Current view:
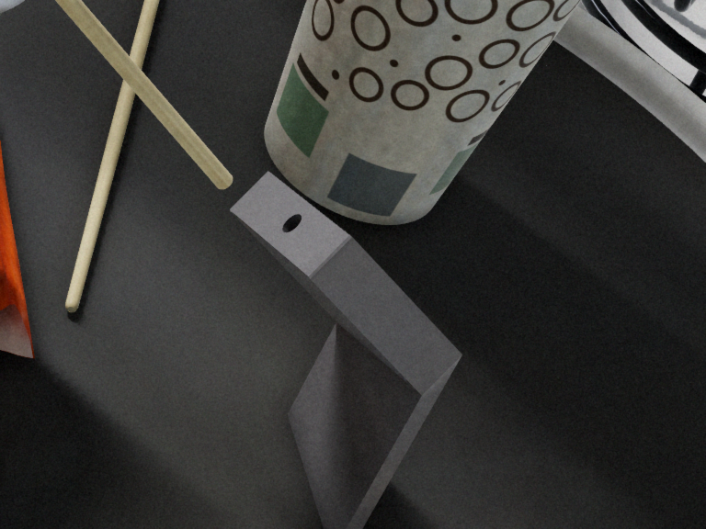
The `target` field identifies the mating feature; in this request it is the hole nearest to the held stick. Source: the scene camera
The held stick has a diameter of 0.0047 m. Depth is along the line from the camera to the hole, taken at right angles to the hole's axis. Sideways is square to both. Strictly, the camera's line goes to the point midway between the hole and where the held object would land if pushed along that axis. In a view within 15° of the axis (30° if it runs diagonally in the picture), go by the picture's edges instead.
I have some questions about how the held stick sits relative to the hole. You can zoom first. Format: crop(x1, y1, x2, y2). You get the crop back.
crop(140, 90, 320, 270)
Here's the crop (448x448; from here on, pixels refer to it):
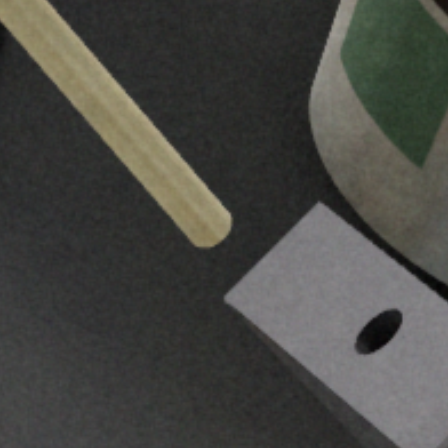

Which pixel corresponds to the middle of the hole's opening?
(378, 332)

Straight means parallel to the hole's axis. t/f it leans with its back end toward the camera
true

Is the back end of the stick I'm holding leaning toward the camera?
Yes.

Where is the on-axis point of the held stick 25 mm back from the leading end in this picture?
(72, 67)

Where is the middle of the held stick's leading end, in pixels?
(215, 233)

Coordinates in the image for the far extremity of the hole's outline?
(368, 321)

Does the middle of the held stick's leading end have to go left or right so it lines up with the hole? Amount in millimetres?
right, 5 mm

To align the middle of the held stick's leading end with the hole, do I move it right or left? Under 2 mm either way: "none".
right

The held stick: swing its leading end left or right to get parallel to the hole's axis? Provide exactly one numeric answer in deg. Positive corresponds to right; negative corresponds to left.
2.6

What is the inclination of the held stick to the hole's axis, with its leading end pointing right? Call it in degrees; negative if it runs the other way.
-2.6

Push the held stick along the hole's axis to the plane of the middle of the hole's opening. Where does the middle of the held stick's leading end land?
(342, 366)

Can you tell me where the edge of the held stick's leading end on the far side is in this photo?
(208, 225)

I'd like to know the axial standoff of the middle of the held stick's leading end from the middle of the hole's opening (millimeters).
21 mm

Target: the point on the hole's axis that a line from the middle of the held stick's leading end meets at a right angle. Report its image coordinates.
(252, 198)
